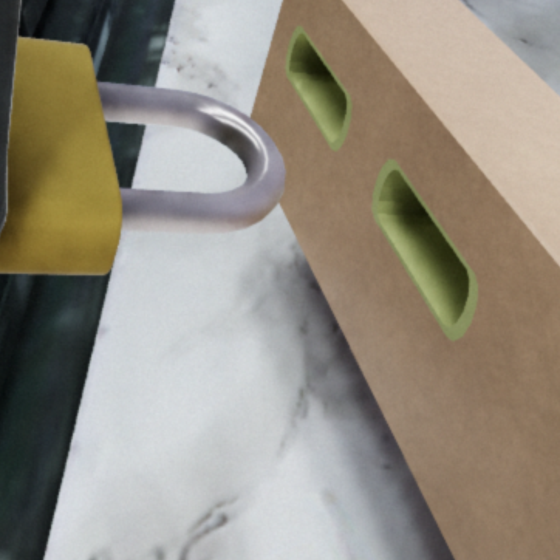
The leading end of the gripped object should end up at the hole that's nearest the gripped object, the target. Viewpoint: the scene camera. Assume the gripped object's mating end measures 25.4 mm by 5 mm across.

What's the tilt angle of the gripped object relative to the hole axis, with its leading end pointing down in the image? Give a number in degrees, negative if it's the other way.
-0.1
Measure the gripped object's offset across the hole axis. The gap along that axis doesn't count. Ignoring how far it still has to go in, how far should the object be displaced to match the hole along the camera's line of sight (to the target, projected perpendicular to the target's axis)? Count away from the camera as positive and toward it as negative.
+5.9 mm
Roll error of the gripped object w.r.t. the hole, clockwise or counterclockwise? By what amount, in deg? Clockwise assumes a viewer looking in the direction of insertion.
8.0° clockwise
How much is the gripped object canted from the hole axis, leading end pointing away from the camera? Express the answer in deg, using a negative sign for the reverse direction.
1.2
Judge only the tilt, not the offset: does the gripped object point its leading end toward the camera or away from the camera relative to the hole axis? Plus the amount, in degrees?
1.2° away
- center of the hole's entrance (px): (419, 243)
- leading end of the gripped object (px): (281, 164)
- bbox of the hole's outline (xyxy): [378, 171, 468, 324]
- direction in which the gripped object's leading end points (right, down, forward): [0.91, 0.08, 0.42]
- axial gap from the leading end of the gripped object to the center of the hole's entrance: 24.6 mm
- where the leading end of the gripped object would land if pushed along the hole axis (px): (444, 176)
